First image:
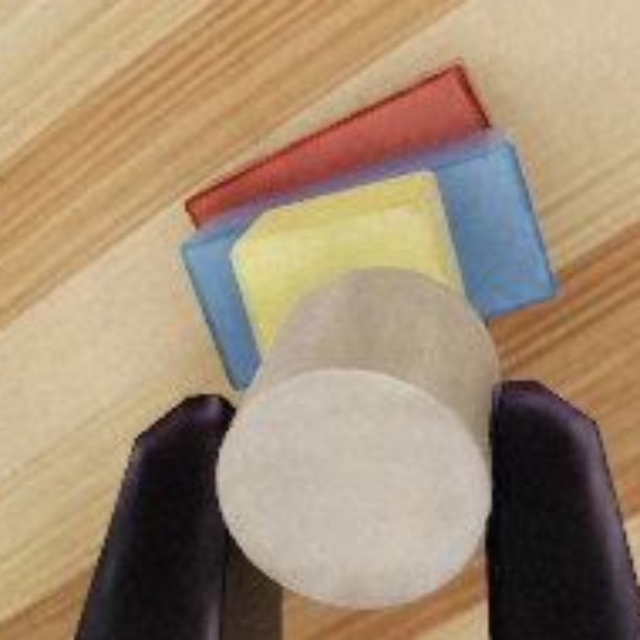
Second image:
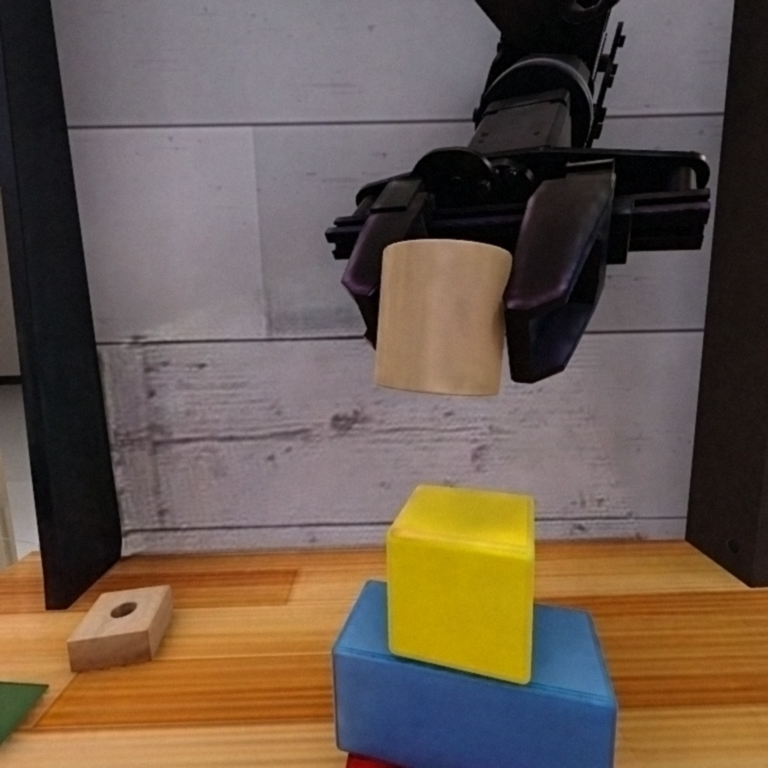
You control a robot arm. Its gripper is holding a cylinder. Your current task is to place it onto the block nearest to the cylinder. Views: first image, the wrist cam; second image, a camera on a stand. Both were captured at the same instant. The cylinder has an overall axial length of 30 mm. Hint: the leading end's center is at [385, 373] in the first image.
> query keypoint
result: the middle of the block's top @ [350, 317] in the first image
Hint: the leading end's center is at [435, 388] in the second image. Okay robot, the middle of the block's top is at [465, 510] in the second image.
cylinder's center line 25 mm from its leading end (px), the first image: [357, 473]
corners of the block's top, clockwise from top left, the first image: [225, 250], [426, 199], [474, 384], [280, 428]
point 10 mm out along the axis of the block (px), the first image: [343, 337]
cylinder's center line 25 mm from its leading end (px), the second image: [444, 276]
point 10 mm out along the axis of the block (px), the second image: [465, 469]
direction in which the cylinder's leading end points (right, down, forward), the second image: [-0.07, 0.99, 0.09]
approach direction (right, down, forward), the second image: [0.02, 0.99, 0.16]
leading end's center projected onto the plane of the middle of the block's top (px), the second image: [435, 505]
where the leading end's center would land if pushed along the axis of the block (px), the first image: [399, 311]
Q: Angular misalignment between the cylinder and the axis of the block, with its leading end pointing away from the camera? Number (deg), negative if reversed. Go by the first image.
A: -7
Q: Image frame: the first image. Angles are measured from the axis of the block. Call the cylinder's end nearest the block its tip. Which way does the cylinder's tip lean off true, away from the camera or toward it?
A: Toward
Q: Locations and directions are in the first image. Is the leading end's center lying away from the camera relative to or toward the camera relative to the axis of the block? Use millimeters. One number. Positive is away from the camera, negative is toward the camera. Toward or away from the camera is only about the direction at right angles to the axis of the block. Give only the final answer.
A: -3
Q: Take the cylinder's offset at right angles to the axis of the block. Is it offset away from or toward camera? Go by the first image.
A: Toward
